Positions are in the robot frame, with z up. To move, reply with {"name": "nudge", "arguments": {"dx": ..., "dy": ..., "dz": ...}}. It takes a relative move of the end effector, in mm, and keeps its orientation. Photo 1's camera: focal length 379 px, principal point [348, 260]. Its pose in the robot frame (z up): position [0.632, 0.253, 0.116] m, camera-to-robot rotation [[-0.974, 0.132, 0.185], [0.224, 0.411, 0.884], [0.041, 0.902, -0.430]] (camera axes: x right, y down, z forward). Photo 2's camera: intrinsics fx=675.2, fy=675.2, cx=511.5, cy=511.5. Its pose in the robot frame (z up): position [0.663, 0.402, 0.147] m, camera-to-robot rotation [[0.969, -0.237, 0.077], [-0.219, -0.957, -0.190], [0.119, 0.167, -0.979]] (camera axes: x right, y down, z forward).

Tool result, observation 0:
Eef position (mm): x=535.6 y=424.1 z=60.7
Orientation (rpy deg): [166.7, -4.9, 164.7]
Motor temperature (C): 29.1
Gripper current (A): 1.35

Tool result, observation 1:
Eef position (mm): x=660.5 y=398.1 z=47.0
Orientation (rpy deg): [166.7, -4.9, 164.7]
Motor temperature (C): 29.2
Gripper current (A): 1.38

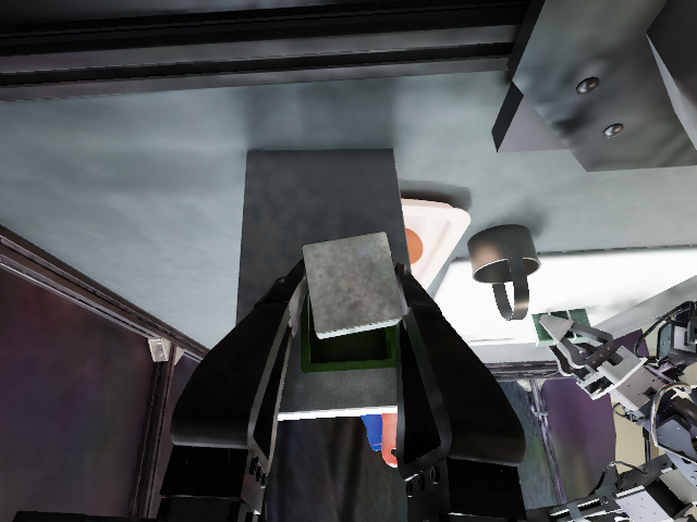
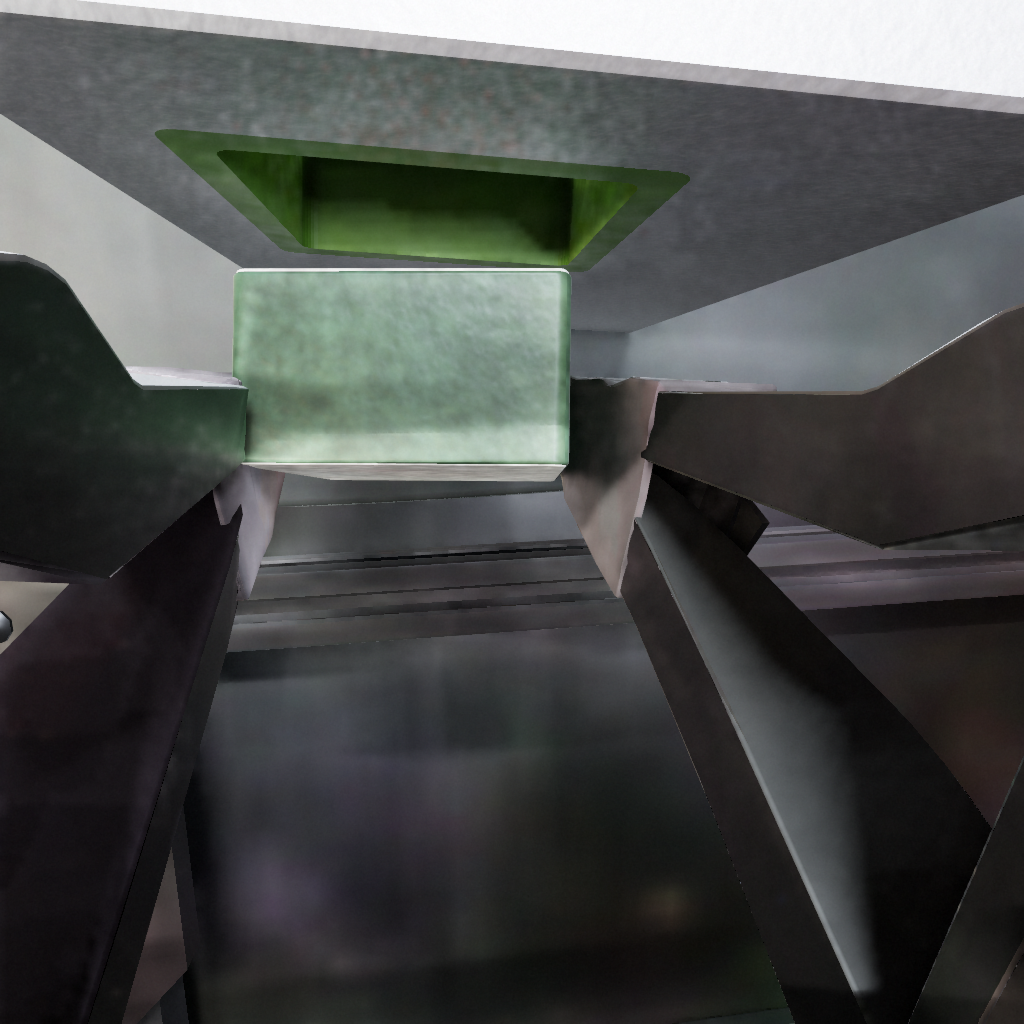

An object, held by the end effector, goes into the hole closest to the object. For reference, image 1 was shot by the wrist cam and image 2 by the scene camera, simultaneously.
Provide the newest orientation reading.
[166.7, -4.9, 164.7]
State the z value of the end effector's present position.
47.0 mm
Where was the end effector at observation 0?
x=535.6 y=424.1 z=60.7
